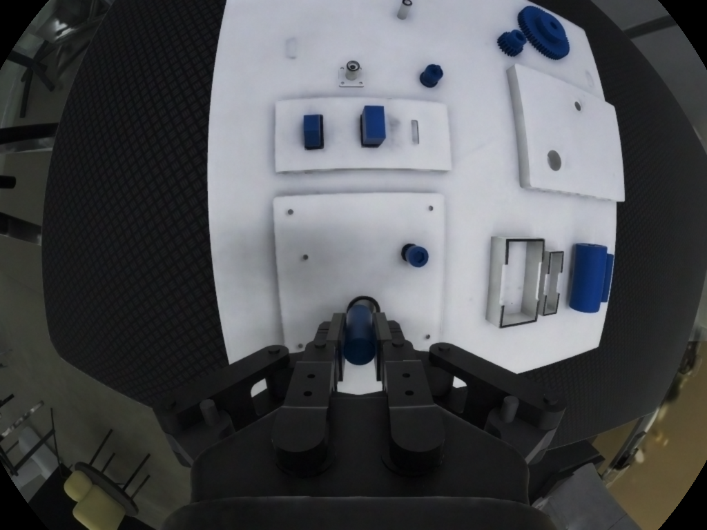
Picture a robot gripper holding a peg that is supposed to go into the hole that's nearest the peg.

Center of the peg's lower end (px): (359, 315)
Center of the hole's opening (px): (363, 311)
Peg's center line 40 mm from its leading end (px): (359, 344)
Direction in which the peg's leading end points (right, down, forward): [0.02, -0.19, 0.98]
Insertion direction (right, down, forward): [-0.09, -0.17, 0.98]
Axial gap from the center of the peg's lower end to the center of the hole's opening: 4.4 mm
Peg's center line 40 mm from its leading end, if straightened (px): (367, 342)
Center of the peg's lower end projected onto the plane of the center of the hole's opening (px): (358, 313)
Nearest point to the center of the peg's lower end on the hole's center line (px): (364, 314)
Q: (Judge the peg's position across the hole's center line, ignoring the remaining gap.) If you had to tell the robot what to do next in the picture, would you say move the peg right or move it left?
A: I'd say move it right.
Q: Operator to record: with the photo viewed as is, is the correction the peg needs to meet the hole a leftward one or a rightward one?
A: Rightward
